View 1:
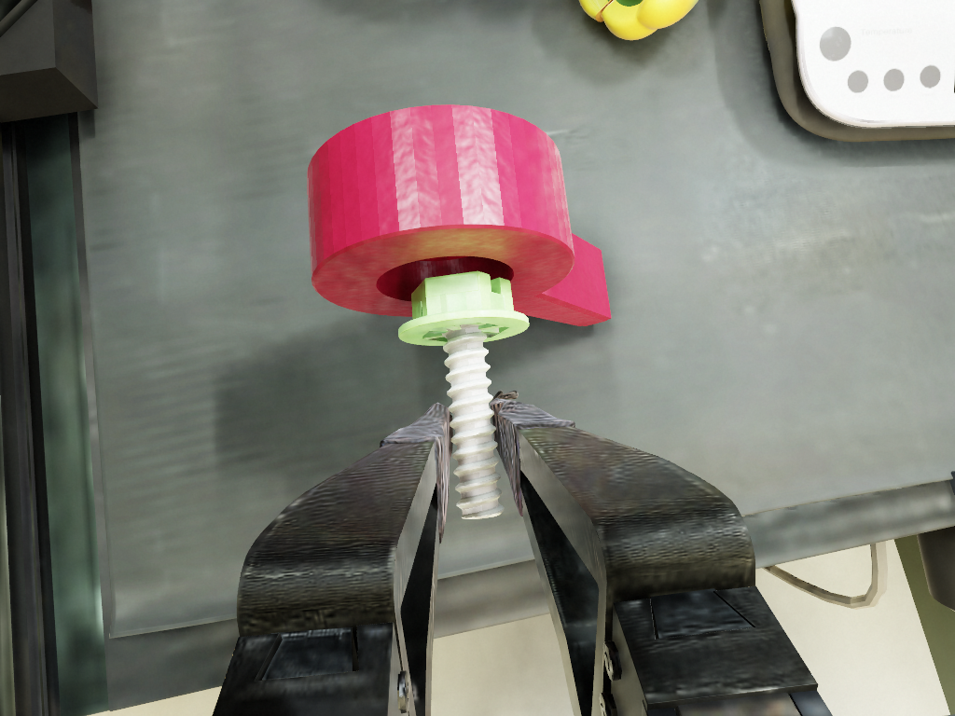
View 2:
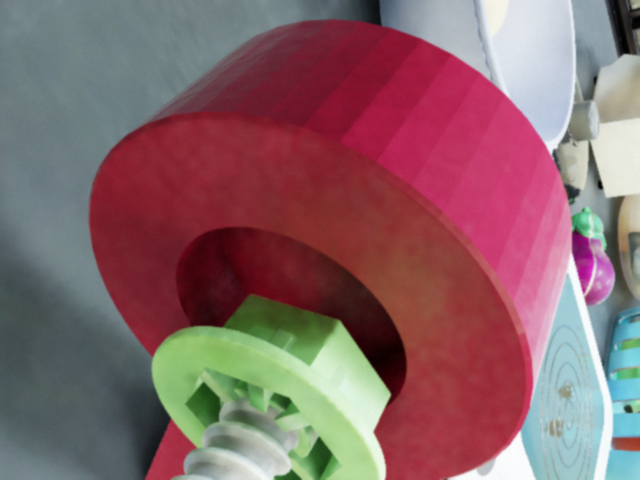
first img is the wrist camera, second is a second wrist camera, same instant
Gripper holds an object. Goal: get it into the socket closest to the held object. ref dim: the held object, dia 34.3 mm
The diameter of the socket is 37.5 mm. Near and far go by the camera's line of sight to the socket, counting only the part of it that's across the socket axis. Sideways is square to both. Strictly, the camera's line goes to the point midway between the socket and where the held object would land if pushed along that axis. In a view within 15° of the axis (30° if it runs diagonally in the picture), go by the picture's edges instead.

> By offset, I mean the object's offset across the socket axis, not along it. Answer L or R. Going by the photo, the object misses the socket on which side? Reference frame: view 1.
R

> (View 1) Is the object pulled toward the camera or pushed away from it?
pulled

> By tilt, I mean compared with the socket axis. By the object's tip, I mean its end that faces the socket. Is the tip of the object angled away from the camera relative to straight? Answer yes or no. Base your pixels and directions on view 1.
no
